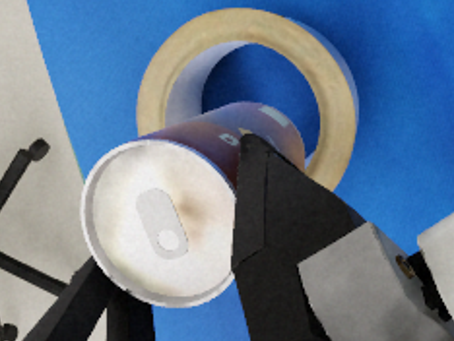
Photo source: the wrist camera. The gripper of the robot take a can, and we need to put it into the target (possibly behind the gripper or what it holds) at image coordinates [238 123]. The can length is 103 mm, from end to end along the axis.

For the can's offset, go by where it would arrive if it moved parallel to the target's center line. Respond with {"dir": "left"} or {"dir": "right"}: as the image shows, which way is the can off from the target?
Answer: {"dir": "right"}
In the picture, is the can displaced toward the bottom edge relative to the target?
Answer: Yes
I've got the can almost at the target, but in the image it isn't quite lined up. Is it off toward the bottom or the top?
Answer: bottom
